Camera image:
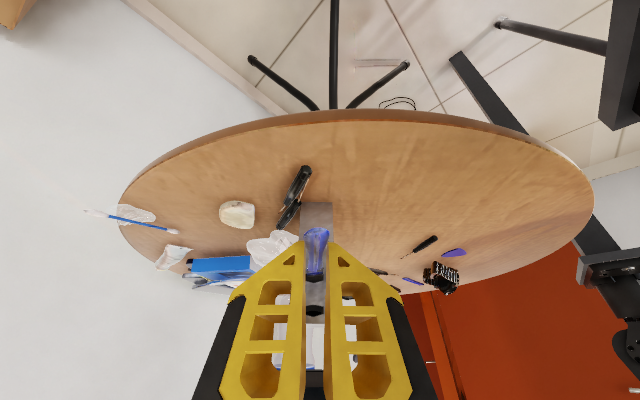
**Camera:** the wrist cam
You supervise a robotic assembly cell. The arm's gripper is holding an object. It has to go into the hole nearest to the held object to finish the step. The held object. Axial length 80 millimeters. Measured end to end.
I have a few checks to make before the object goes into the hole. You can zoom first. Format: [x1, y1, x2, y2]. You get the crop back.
[270, 210, 370, 310]
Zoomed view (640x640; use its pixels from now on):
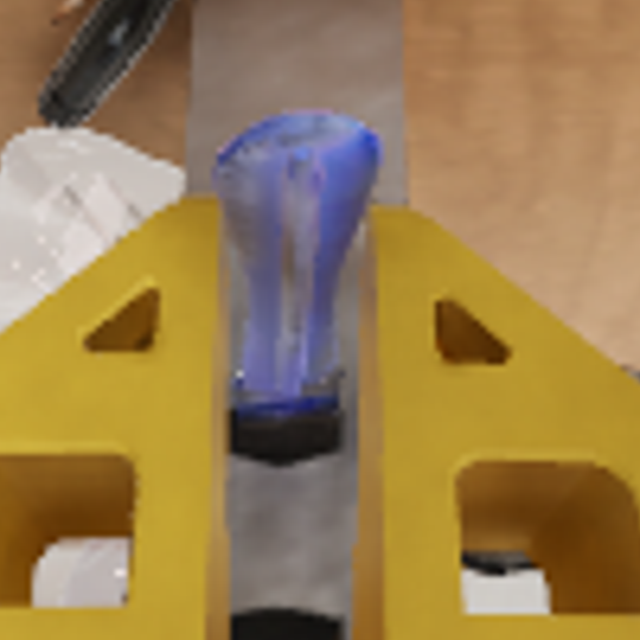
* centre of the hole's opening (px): (279, 433)
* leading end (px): (287, 404)
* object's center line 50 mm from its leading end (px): (295, 279)
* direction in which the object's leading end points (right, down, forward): [-0.03, 0.50, 0.87]
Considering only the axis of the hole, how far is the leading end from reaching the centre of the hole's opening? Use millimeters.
Hard to tell from nearly end-on: roughly 0 to 14 mm. A look from the side would help.
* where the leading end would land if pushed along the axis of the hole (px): (287, 406)
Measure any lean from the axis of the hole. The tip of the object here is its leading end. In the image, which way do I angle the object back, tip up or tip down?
Tip down
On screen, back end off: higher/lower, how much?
Lower, 3°
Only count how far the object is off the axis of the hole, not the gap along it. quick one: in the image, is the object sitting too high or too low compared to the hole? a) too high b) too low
a
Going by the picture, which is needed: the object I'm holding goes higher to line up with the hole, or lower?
lower
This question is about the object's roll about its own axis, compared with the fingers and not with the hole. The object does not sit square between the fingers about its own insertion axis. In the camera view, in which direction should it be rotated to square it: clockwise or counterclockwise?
Clockwise
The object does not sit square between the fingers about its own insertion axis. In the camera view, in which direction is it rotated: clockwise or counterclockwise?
Counterclockwise
